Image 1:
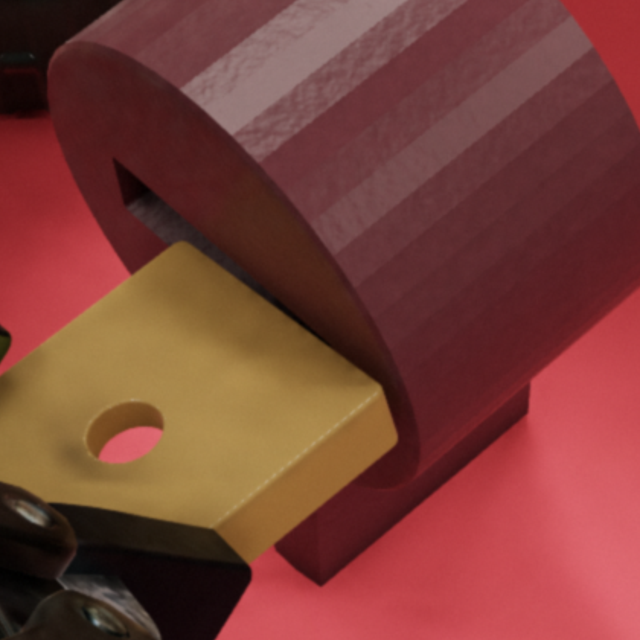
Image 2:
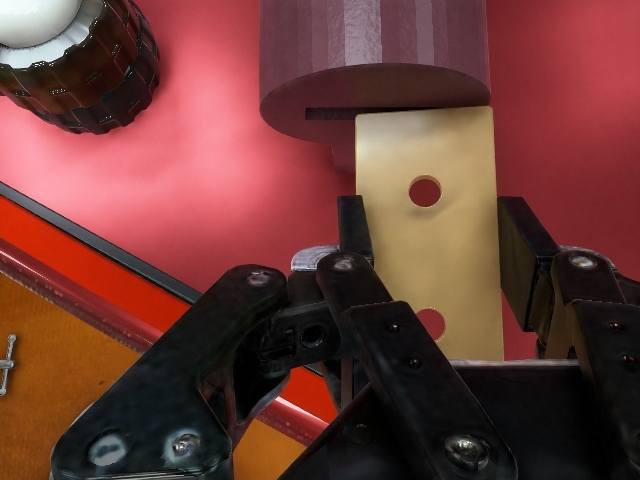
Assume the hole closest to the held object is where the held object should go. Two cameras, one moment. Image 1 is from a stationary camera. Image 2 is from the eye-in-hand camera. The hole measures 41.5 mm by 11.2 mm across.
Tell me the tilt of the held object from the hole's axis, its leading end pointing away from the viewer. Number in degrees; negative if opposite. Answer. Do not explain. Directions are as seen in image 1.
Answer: 0

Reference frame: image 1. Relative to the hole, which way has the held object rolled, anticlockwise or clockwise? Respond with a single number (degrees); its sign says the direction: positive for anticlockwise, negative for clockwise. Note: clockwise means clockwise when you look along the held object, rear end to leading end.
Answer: 12

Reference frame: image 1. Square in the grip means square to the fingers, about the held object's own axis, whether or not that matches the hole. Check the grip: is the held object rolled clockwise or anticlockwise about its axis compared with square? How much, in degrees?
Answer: Anticlockwise, 10 degrees

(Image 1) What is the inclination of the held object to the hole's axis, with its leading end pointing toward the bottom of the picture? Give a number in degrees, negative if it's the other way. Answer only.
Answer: 1

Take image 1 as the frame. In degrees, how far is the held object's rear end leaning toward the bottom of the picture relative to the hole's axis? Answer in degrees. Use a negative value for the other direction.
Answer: -1

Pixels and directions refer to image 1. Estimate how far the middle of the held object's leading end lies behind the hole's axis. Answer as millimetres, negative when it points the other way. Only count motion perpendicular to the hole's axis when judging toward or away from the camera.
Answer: -10.0

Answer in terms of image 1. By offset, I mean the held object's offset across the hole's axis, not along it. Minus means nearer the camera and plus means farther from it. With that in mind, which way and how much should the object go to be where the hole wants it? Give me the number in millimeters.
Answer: +10.0 mm

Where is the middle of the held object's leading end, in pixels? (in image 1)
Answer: [290, 335]

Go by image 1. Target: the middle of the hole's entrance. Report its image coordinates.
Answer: [224, 274]

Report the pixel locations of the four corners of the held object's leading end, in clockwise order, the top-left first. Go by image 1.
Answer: [181, 235], [387, 387], [404, 440], [201, 287]

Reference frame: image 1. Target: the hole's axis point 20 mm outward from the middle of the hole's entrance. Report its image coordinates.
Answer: [102, 371]

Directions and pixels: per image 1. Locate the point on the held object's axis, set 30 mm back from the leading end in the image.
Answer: [99, 485]

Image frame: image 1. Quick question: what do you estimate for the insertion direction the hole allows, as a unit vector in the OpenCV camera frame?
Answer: [0.73, -0.60, 0.34]

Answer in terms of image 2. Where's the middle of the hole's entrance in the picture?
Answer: [373, 113]

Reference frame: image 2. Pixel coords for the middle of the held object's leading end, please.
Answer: [422, 114]

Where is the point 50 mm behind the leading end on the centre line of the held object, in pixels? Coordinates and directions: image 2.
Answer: [427, 280]

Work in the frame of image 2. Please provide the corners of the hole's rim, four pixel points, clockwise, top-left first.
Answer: [305, 107], [445, 106], [436, 119], [305, 120]

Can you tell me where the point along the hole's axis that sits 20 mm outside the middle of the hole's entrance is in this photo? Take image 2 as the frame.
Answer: [375, 177]

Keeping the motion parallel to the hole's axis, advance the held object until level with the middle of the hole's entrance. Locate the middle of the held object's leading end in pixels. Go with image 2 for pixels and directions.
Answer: [422, 109]

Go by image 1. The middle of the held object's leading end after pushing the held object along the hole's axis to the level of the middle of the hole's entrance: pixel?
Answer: [299, 327]

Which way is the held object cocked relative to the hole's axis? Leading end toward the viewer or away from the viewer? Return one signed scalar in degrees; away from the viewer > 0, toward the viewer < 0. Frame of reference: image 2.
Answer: 0

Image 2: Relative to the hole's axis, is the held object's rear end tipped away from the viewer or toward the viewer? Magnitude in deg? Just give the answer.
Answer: 0 degrees

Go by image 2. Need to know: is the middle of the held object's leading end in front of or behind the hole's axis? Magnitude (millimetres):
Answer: In front, 0.4 mm

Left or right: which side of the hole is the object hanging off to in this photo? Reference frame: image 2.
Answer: right

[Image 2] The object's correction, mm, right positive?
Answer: -14.7 mm
